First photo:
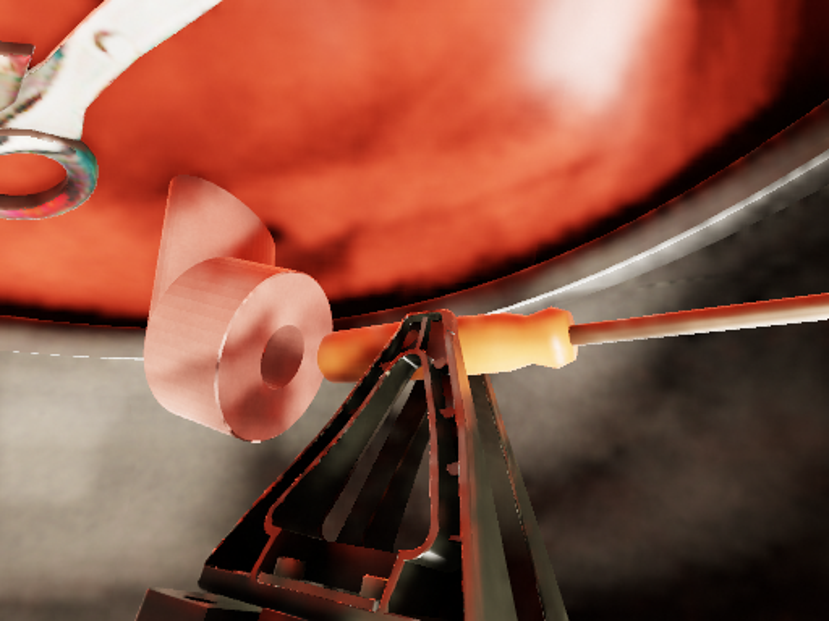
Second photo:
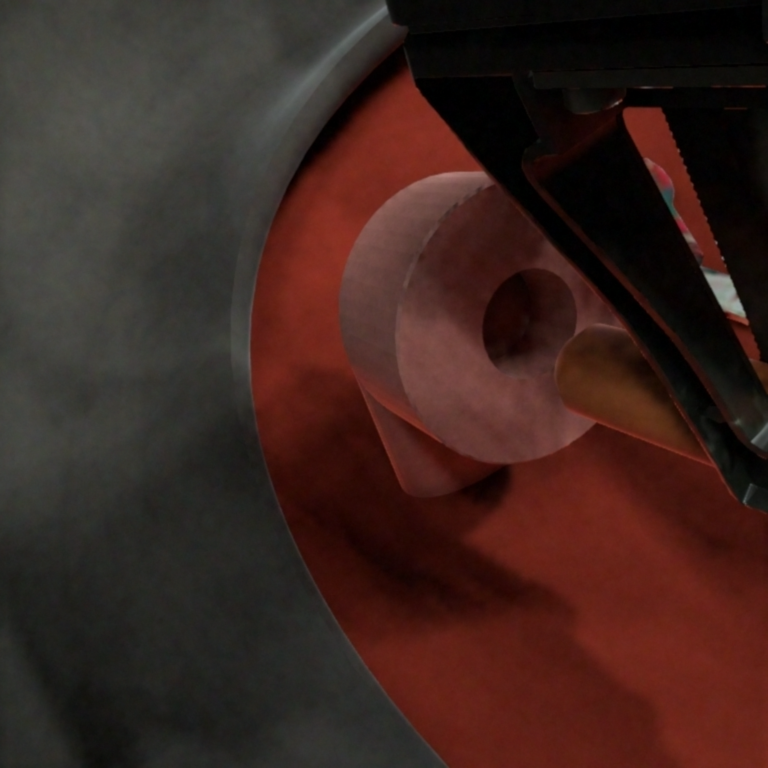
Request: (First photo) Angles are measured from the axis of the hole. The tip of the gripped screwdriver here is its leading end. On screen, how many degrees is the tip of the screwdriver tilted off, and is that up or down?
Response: 16°, down

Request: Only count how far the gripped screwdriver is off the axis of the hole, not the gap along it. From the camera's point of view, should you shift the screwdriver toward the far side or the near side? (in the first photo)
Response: The near side

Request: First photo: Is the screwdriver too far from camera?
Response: Yes

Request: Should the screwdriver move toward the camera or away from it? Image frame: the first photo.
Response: toward

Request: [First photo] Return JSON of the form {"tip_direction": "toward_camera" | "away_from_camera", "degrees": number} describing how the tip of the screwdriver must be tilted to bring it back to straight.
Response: {"tip_direction": "toward_camera", "degrees": 11}

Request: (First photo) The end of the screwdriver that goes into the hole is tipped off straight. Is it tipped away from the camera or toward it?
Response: away

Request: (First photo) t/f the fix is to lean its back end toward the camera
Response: false

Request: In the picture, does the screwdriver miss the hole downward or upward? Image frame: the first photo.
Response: It misses upward in the picture.

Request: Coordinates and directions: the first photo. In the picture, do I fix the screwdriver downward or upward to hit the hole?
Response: Fix it downward in the picture.
